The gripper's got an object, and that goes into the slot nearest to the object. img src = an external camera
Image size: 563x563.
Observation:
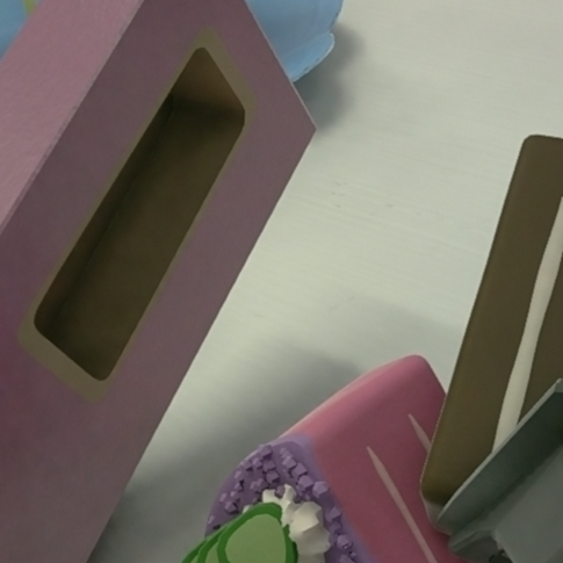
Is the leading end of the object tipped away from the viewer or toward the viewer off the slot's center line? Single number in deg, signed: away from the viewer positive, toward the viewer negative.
-10.1

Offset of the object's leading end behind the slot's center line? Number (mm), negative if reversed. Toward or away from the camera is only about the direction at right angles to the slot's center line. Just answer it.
3

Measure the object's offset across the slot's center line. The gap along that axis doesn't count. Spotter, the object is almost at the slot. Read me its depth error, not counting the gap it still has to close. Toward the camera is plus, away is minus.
-3 mm

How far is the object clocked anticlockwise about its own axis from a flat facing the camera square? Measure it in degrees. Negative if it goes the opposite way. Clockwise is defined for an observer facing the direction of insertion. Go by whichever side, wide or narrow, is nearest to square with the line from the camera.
-20.9

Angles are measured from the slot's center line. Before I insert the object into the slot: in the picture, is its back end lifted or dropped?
Lifted

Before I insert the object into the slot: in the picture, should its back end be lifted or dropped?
Dropped

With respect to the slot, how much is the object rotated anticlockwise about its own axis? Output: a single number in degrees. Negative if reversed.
1.1

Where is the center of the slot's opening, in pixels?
(149, 211)

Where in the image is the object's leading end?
(475, 327)

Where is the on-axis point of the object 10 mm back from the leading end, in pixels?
(535, 341)

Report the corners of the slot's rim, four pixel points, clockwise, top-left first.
(197, 34), (251, 119), (103, 386), (28, 323)

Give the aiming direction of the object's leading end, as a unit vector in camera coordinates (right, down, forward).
[-0.88, -0.22, 0.42]

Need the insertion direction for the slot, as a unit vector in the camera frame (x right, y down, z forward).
[-0.79, -0.24, 0.57]

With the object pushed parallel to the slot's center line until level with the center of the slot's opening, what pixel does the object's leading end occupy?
(152, 232)

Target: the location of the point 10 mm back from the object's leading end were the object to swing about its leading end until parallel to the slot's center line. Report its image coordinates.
(532, 343)

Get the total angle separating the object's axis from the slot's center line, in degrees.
10.4 degrees
